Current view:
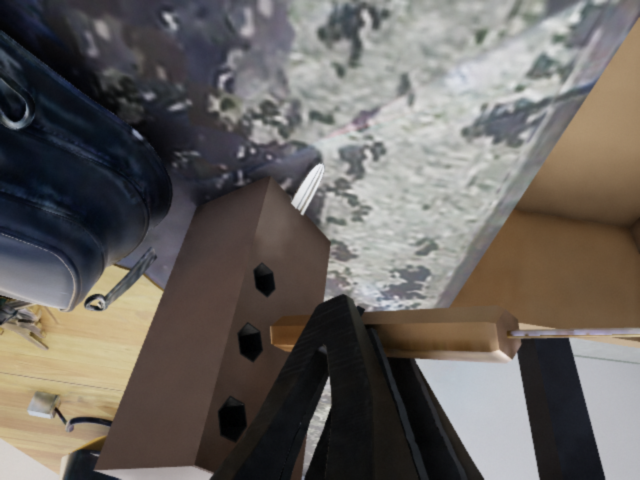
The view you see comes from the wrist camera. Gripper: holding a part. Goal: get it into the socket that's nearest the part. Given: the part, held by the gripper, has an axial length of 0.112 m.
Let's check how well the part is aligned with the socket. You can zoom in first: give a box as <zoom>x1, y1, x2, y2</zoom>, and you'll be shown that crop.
<zoom>220, 280, 340, 400</zoom>
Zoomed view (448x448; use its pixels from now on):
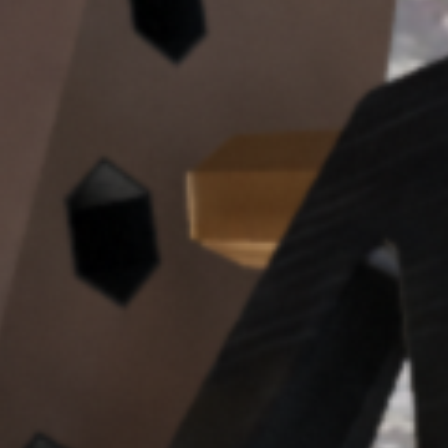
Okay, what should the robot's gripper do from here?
Tilt the part's tail end 7° toward the top of the picture and 21° further from the camera, pivoting on its leading end. Shift the part 1 mm toward the bottom of the picture and 5 mm nearer to the camera. Then push it straight in.
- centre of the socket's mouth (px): x=113, y=232
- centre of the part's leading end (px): x=229, y=200
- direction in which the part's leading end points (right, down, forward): [-0.62, 0.16, 0.77]
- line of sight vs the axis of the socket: 50°
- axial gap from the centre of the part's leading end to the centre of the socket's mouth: 9 mm
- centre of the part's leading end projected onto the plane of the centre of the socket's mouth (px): x=147, y=217
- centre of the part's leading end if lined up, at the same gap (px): x=197, y=214
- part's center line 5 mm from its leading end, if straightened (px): x=275, y=190
